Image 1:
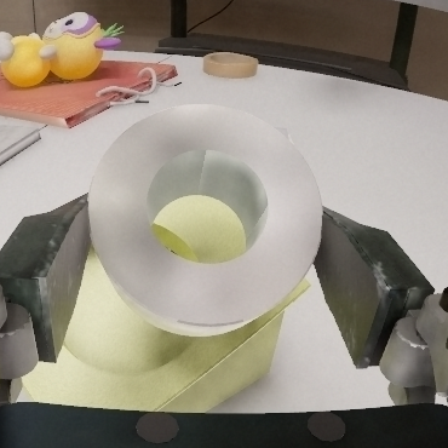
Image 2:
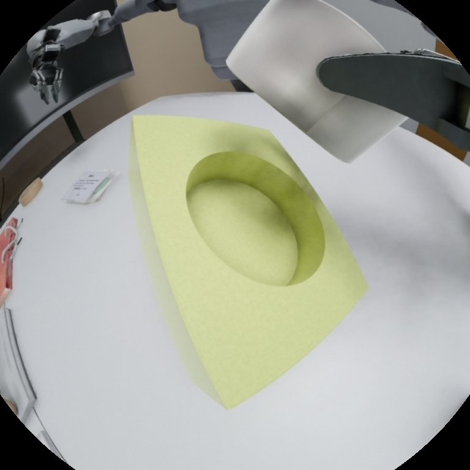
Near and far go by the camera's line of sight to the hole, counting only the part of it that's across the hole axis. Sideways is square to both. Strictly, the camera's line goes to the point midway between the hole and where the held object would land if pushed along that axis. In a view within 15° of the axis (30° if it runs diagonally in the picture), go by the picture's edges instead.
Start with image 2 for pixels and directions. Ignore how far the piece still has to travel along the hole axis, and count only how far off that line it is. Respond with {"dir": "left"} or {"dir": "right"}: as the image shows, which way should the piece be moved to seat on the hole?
{"dir": "right"}
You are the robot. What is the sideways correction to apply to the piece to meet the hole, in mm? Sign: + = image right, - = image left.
+15 mm
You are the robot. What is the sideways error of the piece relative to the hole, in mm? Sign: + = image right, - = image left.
-15 mm
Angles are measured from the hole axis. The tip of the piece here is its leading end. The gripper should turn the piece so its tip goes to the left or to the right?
So the tip goes to the right.
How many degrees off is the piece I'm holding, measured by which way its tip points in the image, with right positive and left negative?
-6°
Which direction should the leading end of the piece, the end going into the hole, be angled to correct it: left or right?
right
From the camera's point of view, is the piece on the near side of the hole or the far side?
The far side.
